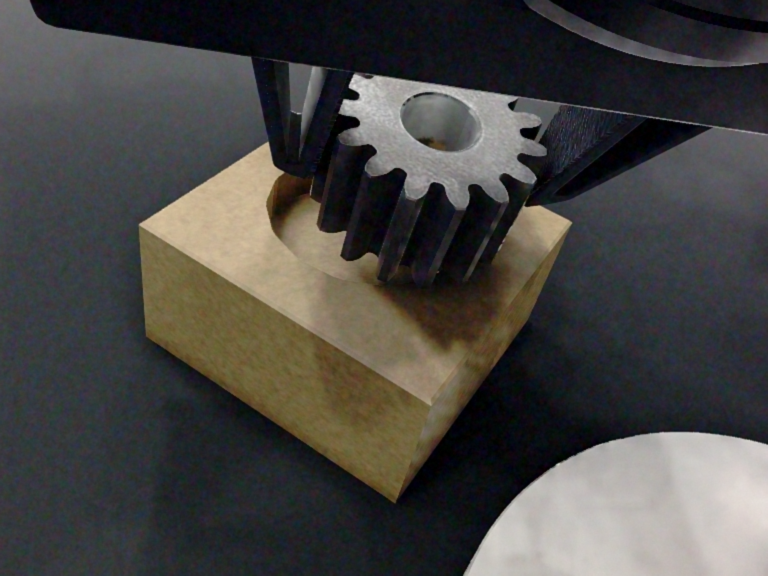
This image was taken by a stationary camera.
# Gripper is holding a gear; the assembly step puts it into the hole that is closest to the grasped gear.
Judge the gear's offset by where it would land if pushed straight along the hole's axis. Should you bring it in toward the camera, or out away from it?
Out away from it
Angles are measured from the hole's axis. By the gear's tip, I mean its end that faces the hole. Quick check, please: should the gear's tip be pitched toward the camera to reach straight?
Yes
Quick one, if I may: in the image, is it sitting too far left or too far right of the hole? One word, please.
right
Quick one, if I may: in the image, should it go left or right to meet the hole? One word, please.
left
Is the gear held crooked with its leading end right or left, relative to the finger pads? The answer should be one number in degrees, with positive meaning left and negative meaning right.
0
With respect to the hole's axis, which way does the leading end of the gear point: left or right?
left
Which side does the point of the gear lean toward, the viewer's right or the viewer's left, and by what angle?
The viewer's left, 4°
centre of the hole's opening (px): (368, 213)
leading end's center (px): (409, 207)
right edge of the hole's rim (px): (466, 236)
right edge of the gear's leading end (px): (503, 233)
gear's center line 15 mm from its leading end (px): (426, 158)
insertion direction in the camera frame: [-0.17, 0.70, 0.70]
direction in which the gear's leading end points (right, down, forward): [-0.21, 0.55, 0.81]
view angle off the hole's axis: 51 degrees
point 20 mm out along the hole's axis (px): (383, 137)
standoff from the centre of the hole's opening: 6.2 mm
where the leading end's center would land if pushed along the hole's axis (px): (403, 228)
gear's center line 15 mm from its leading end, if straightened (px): (423, 148)
